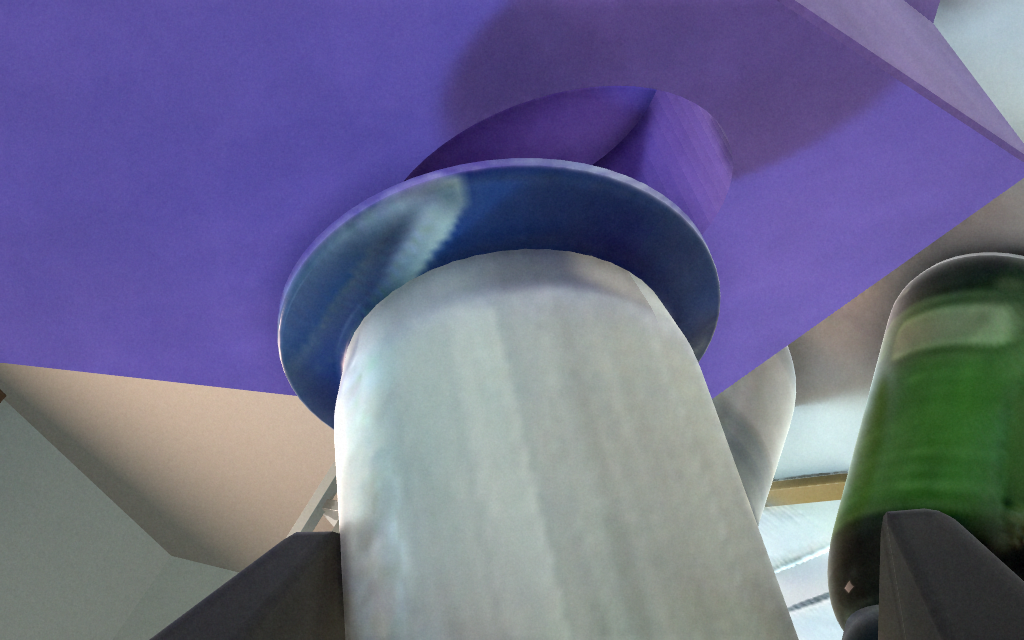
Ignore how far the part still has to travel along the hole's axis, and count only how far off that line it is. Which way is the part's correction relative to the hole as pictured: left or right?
Right
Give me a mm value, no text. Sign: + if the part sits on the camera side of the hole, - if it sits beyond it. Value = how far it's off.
9.2
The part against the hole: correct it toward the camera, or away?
away
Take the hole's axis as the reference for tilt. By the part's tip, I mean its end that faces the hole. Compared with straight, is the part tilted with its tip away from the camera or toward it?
It's tilted with its tip away from the camera.
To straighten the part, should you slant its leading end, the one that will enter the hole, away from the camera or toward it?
toward
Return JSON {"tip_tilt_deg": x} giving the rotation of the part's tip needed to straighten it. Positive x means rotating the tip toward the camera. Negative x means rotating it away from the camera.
{"tip_tilt_deg": 10.2}
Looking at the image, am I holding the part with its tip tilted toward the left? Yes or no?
No
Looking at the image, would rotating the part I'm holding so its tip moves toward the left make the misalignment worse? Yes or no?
No
